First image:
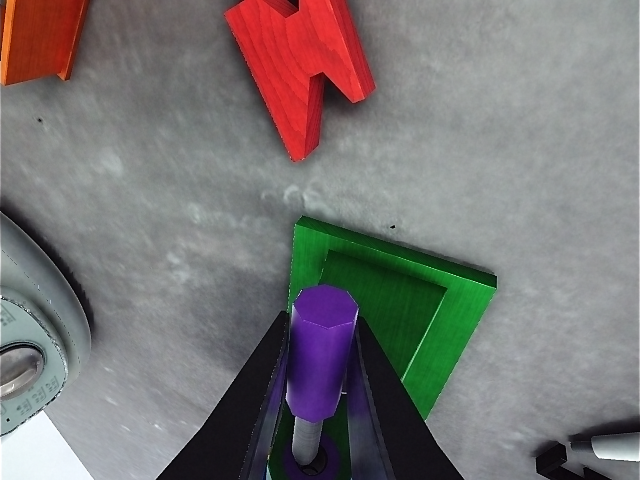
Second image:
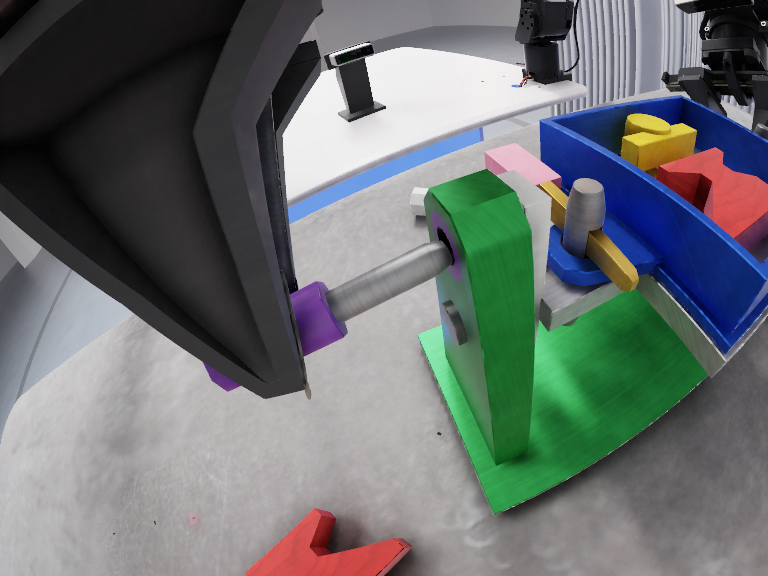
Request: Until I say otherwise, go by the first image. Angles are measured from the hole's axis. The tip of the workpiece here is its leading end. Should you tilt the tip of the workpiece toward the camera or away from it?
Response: away
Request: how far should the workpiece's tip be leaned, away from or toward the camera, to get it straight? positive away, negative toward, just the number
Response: +4°
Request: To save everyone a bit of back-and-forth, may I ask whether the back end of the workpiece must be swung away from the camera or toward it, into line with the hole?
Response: Toward
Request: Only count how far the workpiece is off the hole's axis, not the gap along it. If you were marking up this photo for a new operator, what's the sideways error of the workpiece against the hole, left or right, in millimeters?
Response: Left, 3 mm
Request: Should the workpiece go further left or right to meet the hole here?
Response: right
